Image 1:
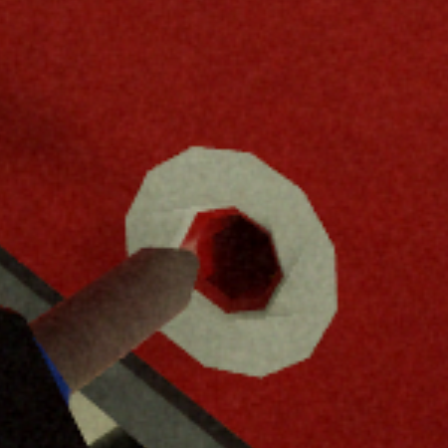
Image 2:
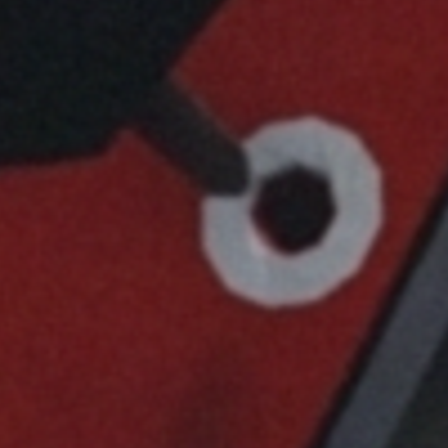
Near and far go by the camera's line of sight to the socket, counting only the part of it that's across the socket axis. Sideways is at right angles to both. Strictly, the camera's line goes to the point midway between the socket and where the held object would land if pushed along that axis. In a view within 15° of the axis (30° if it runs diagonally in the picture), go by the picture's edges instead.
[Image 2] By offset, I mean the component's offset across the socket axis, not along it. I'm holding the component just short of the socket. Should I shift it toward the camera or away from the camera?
I should shift it toward the camera.
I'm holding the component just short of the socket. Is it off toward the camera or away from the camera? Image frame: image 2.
It's off away from the camera.
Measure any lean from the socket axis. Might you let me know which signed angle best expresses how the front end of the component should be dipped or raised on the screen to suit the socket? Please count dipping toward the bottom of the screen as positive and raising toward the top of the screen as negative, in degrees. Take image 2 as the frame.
-3°
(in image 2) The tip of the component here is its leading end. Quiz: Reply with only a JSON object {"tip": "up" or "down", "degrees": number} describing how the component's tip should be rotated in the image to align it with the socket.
{"tip": "up", "degrees": 3}
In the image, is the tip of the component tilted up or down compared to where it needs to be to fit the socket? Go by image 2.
down
